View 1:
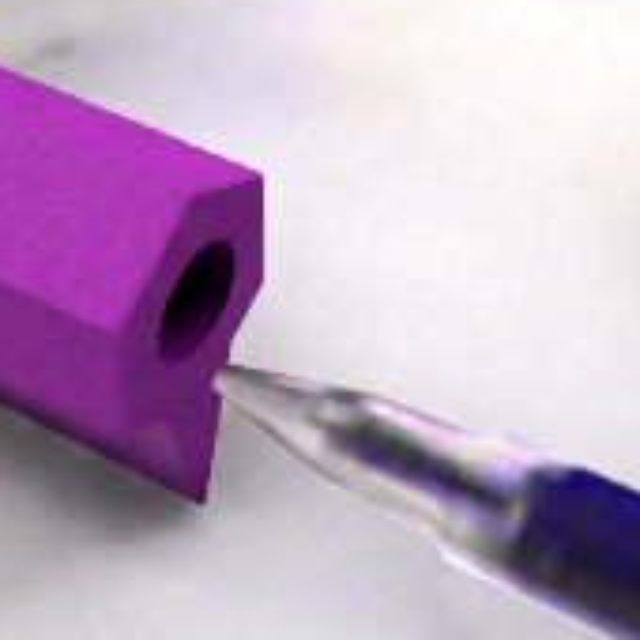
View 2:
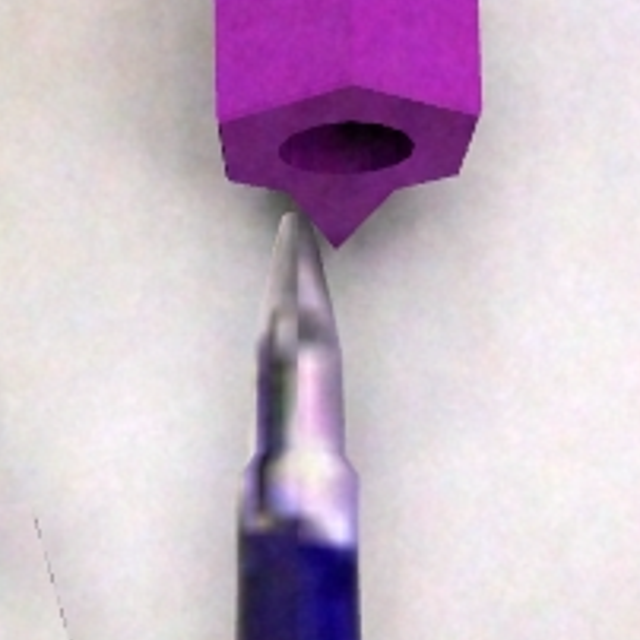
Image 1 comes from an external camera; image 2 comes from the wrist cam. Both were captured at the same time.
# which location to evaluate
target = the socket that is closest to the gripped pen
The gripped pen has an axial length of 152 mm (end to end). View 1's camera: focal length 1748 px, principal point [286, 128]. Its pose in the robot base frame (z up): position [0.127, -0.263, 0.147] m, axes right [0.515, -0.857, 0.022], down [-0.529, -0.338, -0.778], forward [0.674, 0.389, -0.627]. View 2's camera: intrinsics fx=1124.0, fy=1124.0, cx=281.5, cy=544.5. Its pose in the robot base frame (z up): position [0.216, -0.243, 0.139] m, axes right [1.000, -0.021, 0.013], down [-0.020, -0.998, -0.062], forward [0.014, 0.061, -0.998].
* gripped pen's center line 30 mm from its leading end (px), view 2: [299, 515]
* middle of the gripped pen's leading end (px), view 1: [220, 377]
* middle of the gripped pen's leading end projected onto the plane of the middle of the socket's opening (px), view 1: [168, 352]
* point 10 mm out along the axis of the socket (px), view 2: [348, 250]
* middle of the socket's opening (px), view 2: [346, 151]
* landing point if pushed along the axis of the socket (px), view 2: [294, 159]
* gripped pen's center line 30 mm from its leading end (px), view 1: [518, 514]
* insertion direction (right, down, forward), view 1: [-0.86, -0.34, 0.39]
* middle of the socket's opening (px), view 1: [197, 304]
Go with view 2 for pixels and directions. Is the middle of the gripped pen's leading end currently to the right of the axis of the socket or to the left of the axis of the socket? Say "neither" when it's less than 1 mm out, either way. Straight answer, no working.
left
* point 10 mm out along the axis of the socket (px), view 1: [288, 346]
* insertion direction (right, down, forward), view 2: [-0.02, -1.00, 0.06]
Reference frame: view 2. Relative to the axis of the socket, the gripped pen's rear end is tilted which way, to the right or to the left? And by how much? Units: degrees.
left, 1 deg
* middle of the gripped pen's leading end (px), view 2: [296, 216]
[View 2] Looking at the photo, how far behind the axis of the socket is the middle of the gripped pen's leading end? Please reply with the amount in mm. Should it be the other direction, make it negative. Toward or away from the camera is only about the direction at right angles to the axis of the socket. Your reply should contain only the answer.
1.7
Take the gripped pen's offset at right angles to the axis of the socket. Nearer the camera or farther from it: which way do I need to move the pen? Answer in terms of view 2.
Nearer the camera.
